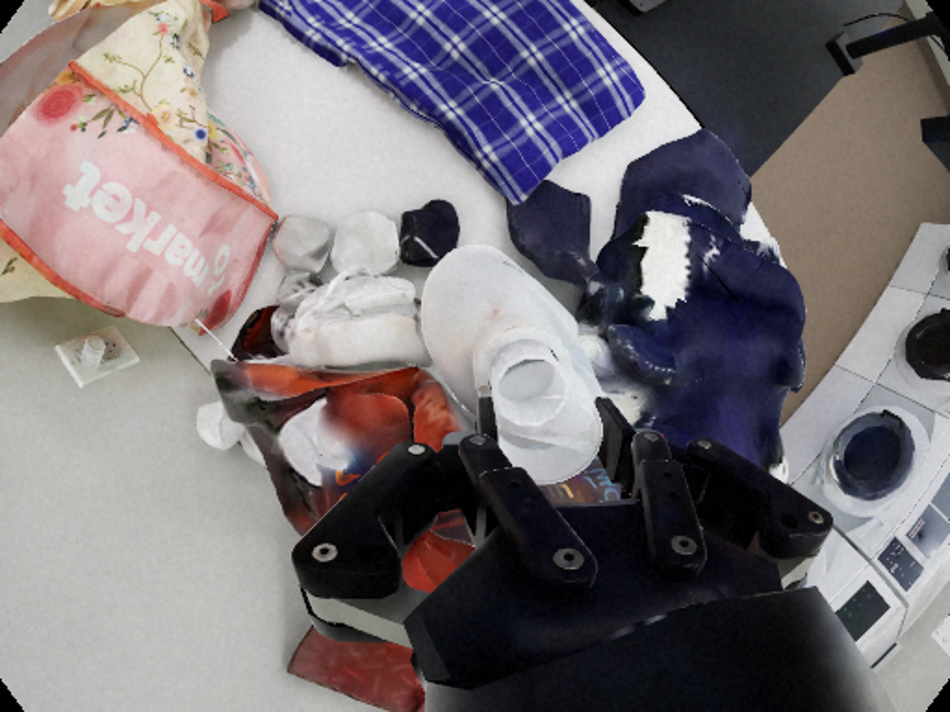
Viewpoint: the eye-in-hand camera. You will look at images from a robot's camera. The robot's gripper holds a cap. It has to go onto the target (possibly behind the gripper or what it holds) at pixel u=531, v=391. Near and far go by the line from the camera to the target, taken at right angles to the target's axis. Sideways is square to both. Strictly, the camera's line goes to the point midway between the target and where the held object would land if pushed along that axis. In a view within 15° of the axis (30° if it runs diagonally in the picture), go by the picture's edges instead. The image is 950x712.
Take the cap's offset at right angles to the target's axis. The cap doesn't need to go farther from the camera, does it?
Yes, it does.

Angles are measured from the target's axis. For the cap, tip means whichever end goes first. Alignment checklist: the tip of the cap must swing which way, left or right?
left

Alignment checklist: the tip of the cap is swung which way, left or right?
right

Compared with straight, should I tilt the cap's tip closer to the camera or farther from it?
Farther from the camera.

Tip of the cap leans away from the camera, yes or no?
No
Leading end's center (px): (540, 409)
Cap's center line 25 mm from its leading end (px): (549, 442)
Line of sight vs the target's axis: 23°
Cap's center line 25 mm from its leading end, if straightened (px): (551, 435)
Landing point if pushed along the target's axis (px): (529, 385)
